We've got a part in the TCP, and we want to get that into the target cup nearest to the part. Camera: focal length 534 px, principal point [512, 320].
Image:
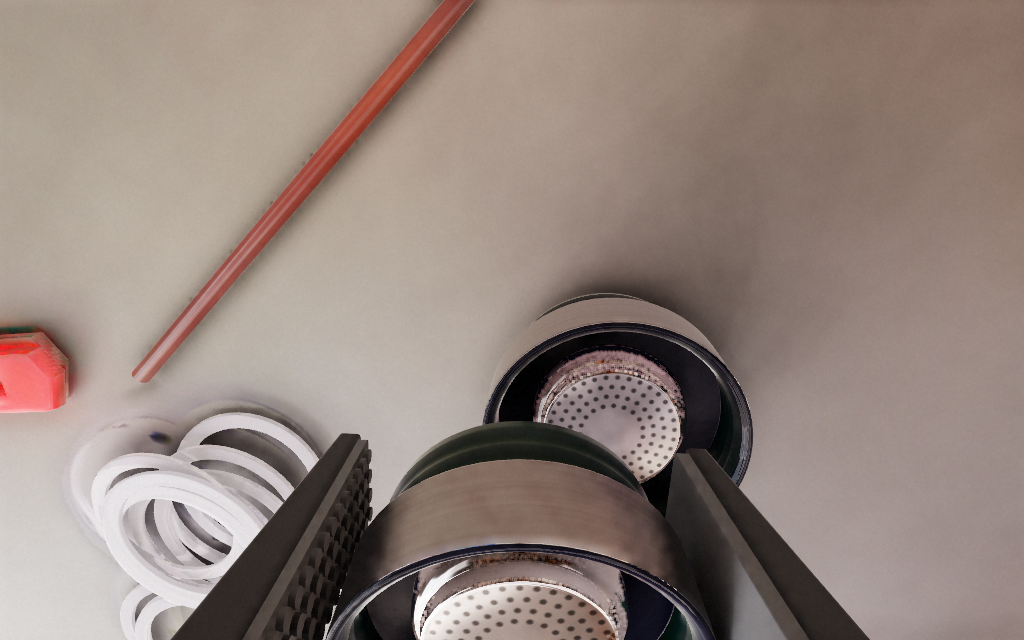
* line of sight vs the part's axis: 46°
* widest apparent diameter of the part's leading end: 255 px
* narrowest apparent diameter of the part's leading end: 191 px
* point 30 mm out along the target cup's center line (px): [630, 533]
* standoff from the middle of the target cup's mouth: 17.0 mm

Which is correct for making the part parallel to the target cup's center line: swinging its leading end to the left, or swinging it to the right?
right

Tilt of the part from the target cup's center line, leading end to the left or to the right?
left

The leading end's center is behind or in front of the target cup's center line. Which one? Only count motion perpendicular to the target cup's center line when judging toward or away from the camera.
behind
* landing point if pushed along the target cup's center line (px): [522, 479]
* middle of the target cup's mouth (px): [614, 447]
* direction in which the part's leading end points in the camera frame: [0.01, -0.42, 0.91]

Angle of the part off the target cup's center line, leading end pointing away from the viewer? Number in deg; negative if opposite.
-5

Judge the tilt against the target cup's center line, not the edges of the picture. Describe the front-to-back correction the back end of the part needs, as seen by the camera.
Leaning toward the camera
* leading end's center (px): [518, 525]
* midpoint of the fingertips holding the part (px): [520, 463]
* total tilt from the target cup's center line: 6°
